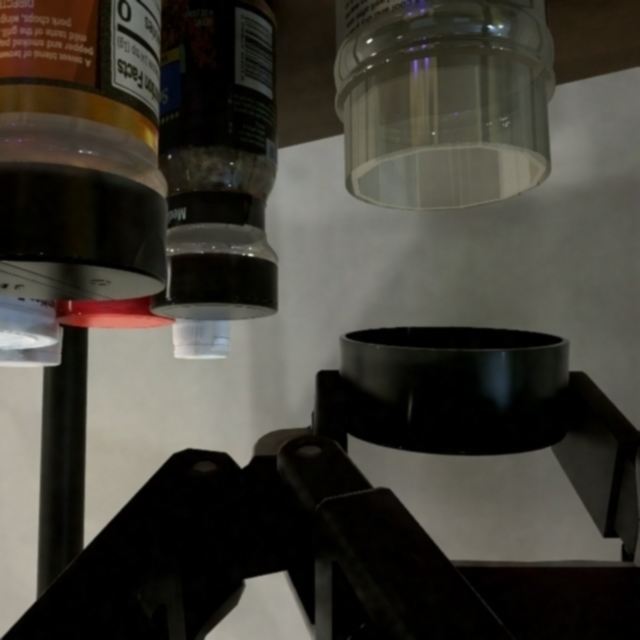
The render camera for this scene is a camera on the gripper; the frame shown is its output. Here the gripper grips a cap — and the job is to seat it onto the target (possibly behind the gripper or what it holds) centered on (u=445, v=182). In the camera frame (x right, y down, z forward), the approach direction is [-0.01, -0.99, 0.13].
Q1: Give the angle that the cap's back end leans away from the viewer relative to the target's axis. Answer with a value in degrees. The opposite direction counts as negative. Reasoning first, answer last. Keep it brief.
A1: If it were straight, the cap would be seen about 84° from end-on
It's seen about 96° from end-on
Its back end leans 96 - 84 = 12° away from the viewer, so its leading end points toward the viewer
Answer: 12
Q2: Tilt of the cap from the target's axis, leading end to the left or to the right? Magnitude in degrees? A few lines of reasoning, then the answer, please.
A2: Leading end at (450, 336)
20 mm back along its center line: (449, 417)
If it were straight, that would be at (454, 419)
The difference has a component of 4.6 px to the left
At about 4.21 px/mm, that's 4.6 / 4.21 = 1.1 mm
Its back end leans asin(1.1 / 20) = 3° that way, so its leading end points to the right
Answer: right, 3 degrees
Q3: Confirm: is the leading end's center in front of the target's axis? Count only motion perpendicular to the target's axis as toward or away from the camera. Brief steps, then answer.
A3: Leading end at (450, 336), target at (445, 182)
Gap along the axis ≈ 39.4 mm
Pushed straight on, it lands at (444, 179)
Its miss has a component of 2.4 px toward the viewer
Scale that way ≈ 1.3 px/mm
Offset = 2.4 / 1.3 = 1.8 mm
Answer: yes
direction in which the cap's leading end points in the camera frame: [0.00, -1.00, -0.08]
